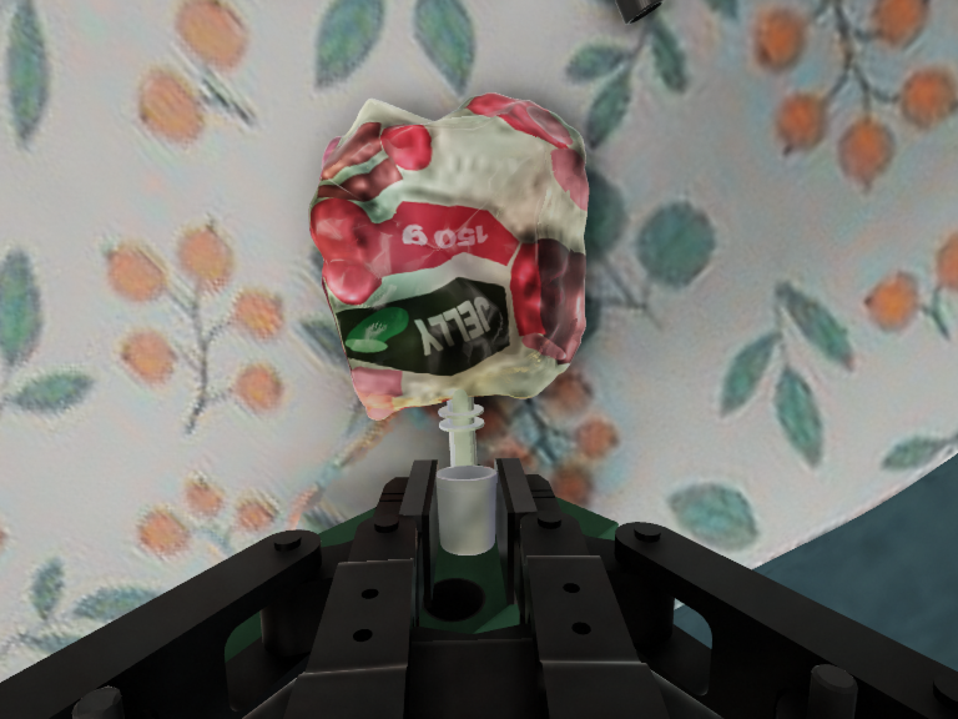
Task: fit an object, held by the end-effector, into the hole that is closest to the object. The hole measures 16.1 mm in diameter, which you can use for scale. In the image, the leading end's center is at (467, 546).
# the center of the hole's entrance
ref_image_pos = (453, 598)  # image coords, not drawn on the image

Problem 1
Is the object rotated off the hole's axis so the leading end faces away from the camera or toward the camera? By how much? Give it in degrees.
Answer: 13 deg toward
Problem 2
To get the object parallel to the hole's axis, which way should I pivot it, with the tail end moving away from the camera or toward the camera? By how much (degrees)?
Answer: 13 deg toward
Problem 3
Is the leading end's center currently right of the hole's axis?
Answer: Yes
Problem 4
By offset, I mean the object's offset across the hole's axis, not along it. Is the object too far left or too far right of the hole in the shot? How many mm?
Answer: Right, 4 mm
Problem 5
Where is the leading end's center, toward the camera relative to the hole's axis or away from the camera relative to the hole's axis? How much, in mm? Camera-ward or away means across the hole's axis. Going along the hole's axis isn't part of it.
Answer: 2 mm away
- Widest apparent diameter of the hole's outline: 60 px
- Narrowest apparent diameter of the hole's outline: 41 px
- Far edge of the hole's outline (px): (453, 579)
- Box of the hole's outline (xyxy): [423, 579, 483, 620]
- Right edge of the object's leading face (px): (495, 545)
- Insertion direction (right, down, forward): [0.02, 0.97, 0.26]
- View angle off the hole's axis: 51 deg
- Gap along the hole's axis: 15 mm
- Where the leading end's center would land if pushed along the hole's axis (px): (469, 593)
